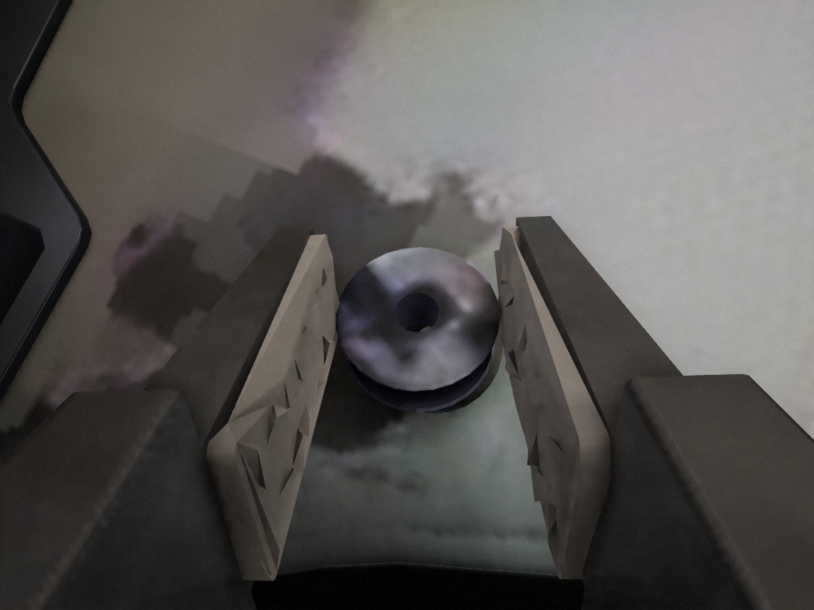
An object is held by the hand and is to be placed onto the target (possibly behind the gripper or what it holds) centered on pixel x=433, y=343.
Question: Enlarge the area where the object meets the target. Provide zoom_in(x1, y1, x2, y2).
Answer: zoom_in(300, 170, 630, 500)
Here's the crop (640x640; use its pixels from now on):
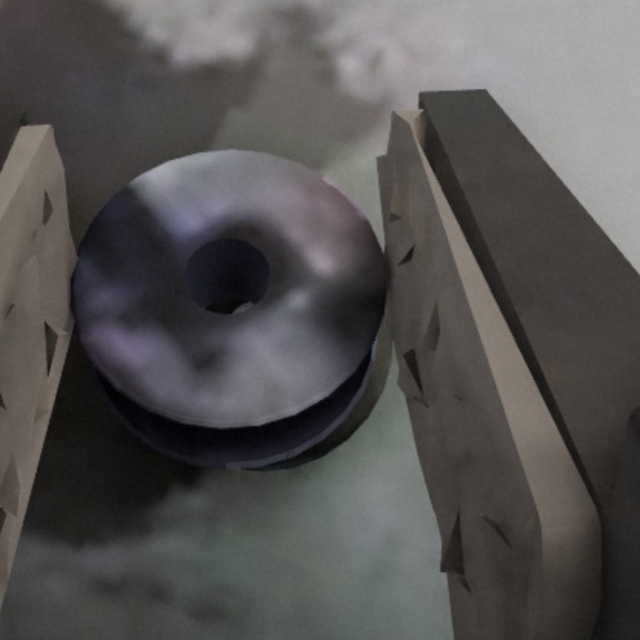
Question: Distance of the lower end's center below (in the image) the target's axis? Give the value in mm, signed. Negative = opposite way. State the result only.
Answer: 0.5
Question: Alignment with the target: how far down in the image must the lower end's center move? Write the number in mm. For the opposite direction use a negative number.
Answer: -0.5
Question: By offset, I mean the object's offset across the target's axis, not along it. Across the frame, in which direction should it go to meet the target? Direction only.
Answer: right
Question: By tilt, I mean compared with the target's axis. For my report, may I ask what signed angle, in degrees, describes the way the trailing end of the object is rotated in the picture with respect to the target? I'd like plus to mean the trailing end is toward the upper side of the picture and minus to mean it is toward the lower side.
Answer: +18°
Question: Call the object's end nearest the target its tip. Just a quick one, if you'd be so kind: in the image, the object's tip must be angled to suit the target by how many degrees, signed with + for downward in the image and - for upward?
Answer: -18°
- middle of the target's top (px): [259, 335]
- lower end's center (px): [232, 332]
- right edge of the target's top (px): [394, 335]
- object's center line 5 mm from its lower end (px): [229, 302]
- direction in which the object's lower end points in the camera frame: [0.06, 0.50, 0.86]
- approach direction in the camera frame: [0.05, 0.20, 0.98]
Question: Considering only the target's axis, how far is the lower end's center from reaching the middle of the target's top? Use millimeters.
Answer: Can't tell exactly from nearly end-on: about 0 to 9 mm. A side view would help.
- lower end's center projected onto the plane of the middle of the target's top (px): [234, 342]
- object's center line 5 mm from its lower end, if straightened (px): [230, 323]
